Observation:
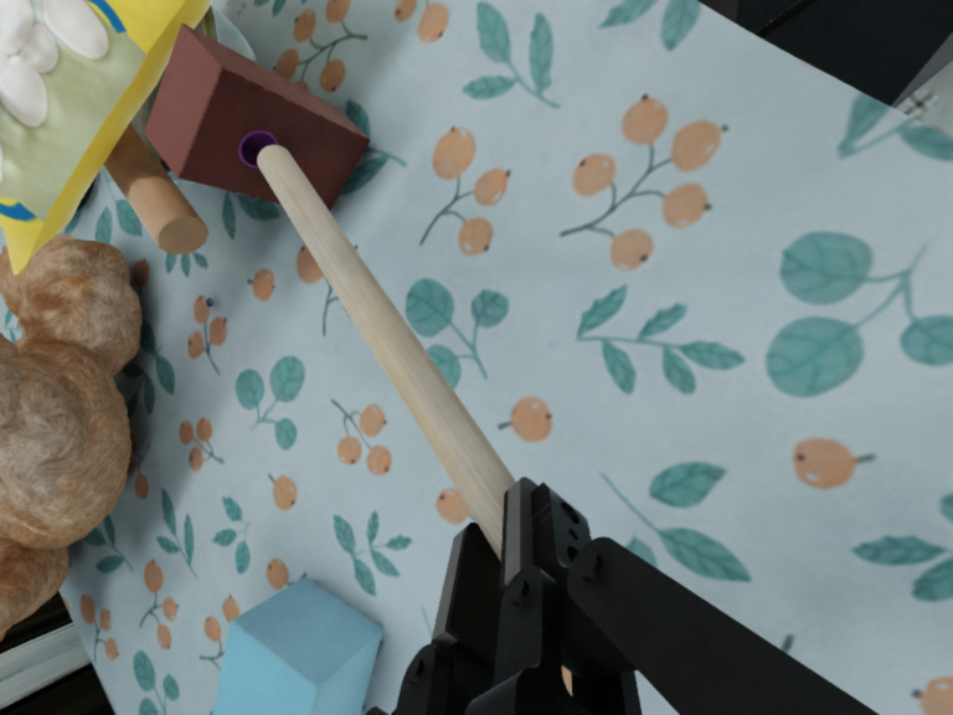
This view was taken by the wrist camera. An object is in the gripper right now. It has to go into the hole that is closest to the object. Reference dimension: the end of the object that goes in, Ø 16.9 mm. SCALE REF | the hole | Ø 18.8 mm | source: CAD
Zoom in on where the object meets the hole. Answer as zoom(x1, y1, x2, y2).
zoom(160, 80, 360, 280)
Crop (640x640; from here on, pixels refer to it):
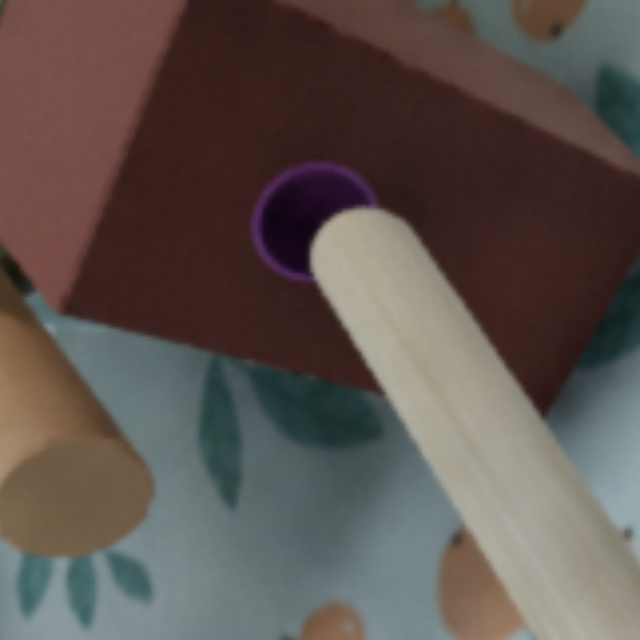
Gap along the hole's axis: 19.1 mm
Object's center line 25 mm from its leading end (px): (422, 343)
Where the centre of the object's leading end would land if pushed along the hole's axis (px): (305, 188)
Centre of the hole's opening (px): (317, 224)

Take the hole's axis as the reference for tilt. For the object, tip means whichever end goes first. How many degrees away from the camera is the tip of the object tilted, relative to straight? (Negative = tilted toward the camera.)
9°

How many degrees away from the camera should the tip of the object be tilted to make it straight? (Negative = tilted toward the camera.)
-9°

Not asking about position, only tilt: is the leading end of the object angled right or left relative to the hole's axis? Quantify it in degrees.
5° right

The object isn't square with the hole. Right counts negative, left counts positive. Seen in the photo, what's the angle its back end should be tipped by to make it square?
-5°

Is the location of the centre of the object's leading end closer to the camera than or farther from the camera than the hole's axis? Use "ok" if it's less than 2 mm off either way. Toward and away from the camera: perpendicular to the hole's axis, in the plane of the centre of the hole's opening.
Closer
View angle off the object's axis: 32°
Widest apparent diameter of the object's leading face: 111 px
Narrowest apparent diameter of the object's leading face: 101 px
